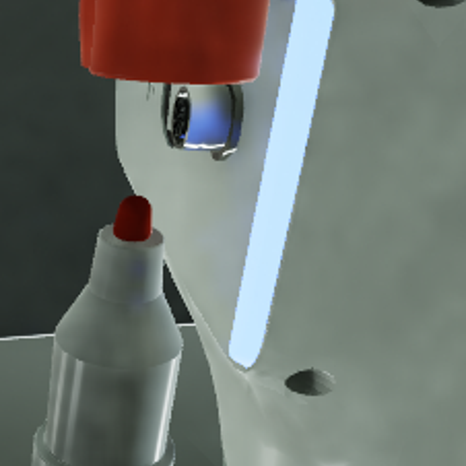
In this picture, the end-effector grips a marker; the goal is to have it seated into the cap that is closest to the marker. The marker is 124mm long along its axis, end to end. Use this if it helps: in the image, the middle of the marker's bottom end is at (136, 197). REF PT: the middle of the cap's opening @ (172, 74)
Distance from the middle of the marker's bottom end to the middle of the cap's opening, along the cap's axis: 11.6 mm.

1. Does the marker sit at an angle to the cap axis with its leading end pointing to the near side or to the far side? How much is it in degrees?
Near side, 11°

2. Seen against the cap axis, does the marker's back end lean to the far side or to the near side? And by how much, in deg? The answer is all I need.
Far side, 11°
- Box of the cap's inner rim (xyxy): [98, 66, 246, 82]

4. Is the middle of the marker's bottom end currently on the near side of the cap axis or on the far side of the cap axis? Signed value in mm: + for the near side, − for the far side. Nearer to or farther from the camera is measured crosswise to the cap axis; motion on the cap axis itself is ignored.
+1.6

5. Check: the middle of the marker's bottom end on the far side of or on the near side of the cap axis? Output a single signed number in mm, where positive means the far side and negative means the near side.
-1.6
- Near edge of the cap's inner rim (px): (172, 81)
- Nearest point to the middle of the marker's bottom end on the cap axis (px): (160, 195)

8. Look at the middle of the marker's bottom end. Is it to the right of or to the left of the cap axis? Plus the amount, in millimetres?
Left, 2.4 mm

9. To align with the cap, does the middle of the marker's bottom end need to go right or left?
Right
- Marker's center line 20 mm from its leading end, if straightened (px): (120, 382)
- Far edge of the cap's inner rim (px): (172, 67)
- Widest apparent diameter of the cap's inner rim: 148 px
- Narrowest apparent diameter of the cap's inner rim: 15 px
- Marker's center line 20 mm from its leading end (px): (114, 368)

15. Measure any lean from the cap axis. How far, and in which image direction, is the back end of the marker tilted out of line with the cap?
3° to the left

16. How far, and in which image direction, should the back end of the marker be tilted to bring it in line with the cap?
3° to the right
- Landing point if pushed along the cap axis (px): (147, 74)
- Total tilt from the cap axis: 11°
